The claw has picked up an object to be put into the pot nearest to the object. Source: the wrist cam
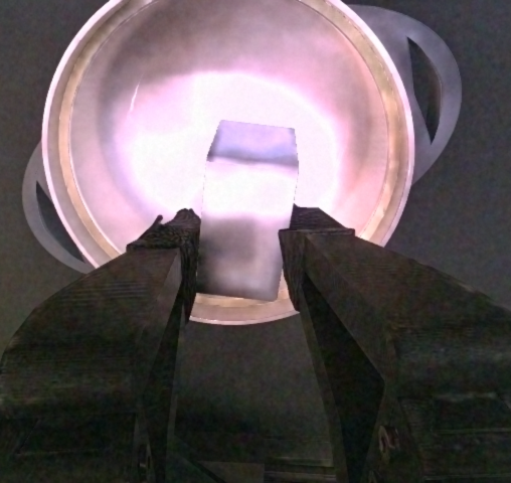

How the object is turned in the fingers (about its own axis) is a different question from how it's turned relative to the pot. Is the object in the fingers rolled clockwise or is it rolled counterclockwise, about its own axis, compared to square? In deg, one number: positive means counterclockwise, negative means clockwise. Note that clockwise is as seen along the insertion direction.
-7

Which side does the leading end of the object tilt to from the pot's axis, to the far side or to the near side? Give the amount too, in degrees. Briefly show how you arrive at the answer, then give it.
If it were straight, the object would be seen about 20° from end-on
It's seen about 21° from end-on
Its back end leans 21 - 20 = 1° to the far side, so its leading end points to the near side
Answer: Near side, 1°

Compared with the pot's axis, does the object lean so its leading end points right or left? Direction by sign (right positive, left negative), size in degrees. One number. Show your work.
Leading end at [250, 183]
30 mm back along its center line: [244, 225]
If it were straight, that would be at [247, 223]
The difference has a component of 2.6 px left
At about 3.83 px/mm, that's 2.6 / 3.83 = 0.7 mm
Its back end leans asin(0.7 / 30) = 1° that way, so its leading end points right
Answer: +1

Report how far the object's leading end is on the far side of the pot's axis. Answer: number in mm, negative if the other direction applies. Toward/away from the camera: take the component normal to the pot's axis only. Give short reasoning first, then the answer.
Leading end at [250, 183], pot at [225, 172]
Gap along the axis ≈ 3.1 mm
Pushed straight in, it lands at [250, 179]
Its miss has a component of 3.7 px to the far side
Scale that way ≈ 2.98 px/mm
Offset = 3.7 / 2.98 = 1.2 mm
Answer: +1.2

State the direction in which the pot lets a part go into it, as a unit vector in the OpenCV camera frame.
[0.06, -0.45, 0.89]

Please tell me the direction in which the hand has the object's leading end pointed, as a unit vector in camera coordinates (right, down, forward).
[0.08, -0.47, 0.88]

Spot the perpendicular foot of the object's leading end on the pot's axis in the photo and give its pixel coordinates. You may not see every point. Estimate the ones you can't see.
[224, 176]
